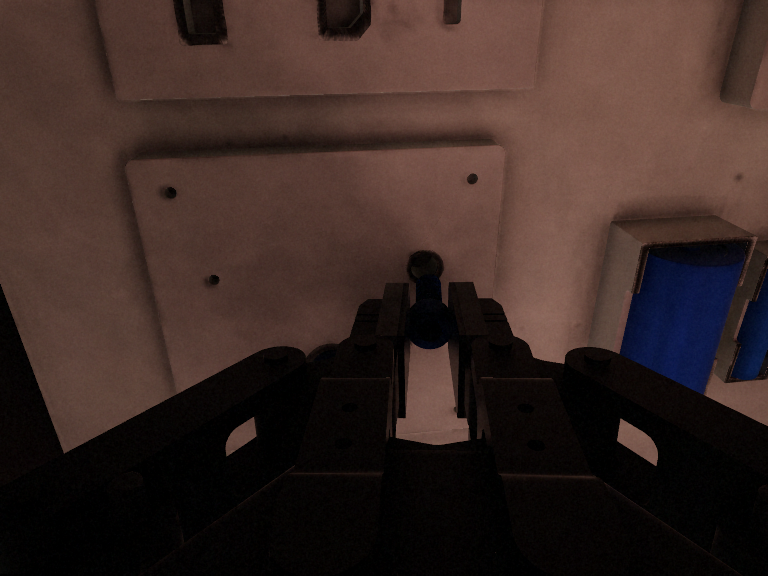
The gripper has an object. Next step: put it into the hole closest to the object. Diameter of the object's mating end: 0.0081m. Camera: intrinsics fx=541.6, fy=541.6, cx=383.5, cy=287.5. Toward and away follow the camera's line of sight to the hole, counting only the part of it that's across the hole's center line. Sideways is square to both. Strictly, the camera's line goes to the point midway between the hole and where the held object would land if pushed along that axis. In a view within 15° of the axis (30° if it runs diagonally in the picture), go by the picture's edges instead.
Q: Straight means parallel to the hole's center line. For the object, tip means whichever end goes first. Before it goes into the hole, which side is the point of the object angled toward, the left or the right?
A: It's angled toward the right.

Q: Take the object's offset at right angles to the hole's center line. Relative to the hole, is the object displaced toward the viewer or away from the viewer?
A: Away from the viewer
